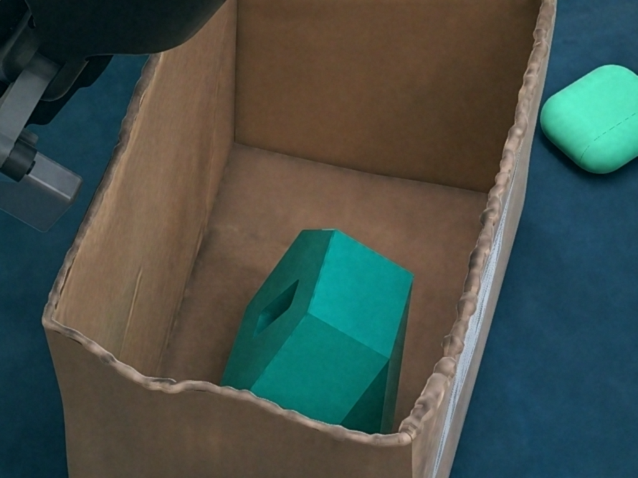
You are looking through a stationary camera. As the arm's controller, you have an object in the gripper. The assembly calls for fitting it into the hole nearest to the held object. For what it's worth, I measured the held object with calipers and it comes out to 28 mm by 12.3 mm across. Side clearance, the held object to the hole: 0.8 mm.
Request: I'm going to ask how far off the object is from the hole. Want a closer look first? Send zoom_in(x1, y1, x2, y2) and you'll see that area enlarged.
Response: zoom_in(0, 70, 380, 450)
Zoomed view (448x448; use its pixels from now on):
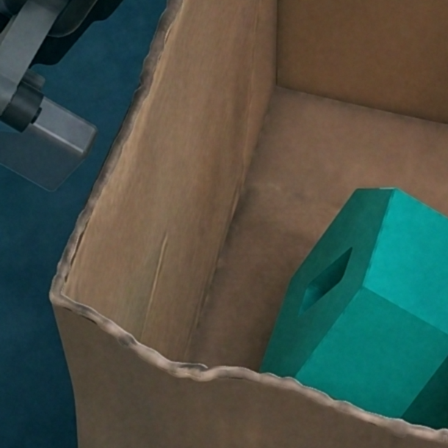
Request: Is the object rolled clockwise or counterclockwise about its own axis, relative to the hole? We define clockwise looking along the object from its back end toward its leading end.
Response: Clockwise
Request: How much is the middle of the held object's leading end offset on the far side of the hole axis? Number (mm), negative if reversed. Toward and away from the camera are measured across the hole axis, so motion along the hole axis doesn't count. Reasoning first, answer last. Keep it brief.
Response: Leading end at (77, 161), hole at (324, 282)
Gap along the axis ≈ 86.4 mm
Pushed straight in, it lands at (317, 297)
Its miss has a component of 1.5 px toward the camera
Scale that way ≈ 0.86 px/mm
Offset = 1.5 / 0.86 = 1.7 mm
=> -1.7
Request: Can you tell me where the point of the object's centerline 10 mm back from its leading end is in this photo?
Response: (48, 145)
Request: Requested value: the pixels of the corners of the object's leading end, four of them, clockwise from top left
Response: (101, 127), (88, 158), (52, 195), (66, 165)
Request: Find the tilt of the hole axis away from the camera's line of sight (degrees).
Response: 75
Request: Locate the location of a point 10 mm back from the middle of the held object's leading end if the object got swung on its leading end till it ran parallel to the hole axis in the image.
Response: (48, 145)
